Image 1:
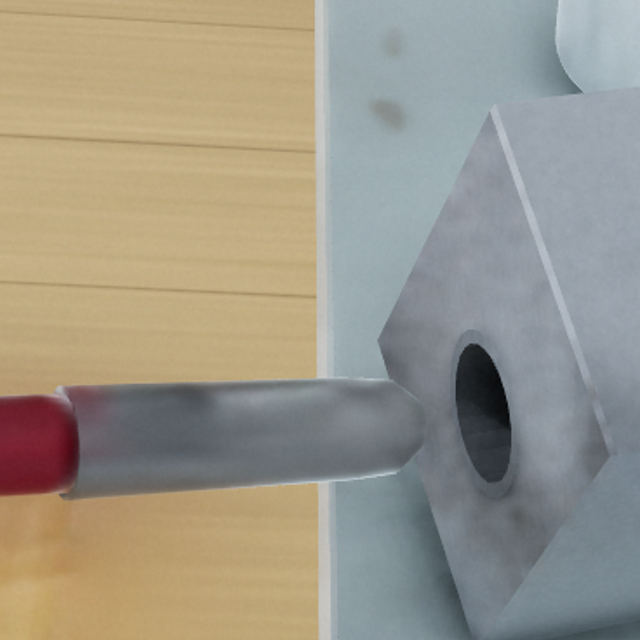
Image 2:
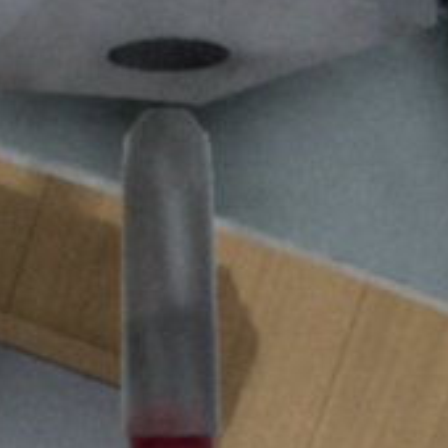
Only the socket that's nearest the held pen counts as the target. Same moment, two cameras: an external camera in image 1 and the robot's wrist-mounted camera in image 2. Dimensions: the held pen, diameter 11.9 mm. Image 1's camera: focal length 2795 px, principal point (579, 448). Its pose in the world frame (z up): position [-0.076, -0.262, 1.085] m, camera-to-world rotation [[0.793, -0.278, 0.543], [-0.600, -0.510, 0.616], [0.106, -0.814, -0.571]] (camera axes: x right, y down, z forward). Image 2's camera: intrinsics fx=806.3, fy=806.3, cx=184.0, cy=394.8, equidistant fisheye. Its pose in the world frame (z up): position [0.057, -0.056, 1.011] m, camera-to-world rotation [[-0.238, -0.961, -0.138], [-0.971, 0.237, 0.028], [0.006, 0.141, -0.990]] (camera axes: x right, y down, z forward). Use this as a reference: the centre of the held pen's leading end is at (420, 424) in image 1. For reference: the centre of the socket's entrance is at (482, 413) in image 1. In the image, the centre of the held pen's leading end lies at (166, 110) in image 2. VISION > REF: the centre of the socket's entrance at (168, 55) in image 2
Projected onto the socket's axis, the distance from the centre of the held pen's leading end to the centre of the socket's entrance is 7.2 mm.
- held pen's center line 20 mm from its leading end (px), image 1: (250, 433)
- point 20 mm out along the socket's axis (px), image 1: (313, 442)
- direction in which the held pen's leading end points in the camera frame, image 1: [0.88, -0.05, 0.46]
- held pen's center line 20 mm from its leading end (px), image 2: (168, 264)
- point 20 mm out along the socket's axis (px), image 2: (171, 209)
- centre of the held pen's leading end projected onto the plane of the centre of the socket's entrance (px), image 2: (165, 56)
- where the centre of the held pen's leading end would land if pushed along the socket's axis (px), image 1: (481, 414)
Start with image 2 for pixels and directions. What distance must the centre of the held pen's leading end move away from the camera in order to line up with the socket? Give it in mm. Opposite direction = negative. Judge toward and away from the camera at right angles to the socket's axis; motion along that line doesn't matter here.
0
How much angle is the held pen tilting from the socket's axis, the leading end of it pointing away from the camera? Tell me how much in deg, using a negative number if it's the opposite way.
7
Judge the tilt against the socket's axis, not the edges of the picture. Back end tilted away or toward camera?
toward
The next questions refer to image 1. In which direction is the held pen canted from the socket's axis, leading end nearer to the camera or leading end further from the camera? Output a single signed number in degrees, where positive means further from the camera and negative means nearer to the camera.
5
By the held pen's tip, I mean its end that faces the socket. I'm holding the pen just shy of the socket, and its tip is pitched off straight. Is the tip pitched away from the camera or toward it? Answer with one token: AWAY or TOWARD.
AWAY
